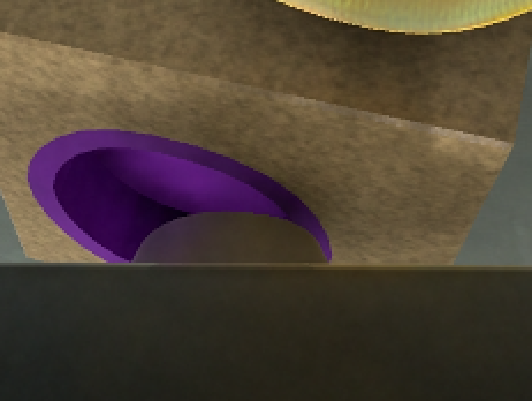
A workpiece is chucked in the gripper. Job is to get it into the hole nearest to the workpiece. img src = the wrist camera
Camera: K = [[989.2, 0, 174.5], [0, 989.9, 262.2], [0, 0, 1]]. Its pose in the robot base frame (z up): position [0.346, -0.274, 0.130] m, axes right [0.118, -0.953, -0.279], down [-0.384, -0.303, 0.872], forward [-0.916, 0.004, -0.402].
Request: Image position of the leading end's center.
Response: [228, 252]

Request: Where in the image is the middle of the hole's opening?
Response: [175, 224]

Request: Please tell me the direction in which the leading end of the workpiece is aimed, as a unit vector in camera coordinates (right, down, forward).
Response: [0.02, -0.89, 0.46]

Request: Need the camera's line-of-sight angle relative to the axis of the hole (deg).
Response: 64.2 deg

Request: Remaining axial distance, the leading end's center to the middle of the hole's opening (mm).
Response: 9.1 mm

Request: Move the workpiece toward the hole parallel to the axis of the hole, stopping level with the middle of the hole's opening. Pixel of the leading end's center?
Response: [241, 207]

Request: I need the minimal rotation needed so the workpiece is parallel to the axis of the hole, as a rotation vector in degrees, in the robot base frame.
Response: [-15, -4, 0]

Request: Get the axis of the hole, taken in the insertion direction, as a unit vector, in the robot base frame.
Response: [0.00, 0.00, -1.00]

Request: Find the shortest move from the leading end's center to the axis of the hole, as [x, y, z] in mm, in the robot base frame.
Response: [-14.5, 10.4, 0.0]

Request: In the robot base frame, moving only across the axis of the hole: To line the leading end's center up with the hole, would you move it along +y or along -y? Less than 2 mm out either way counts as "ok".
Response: +y

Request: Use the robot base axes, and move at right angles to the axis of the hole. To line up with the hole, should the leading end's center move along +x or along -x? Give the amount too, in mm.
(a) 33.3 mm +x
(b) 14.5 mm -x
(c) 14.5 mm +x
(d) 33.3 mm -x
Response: b

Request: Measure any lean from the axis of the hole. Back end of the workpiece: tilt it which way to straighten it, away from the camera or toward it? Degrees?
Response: Away from the camera, 4.1°

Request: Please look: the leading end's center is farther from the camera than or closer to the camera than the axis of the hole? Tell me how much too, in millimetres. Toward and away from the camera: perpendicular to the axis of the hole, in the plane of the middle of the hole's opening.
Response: Closer, 14.3 mm

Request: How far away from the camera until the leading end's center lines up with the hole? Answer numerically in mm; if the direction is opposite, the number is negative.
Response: 14.3
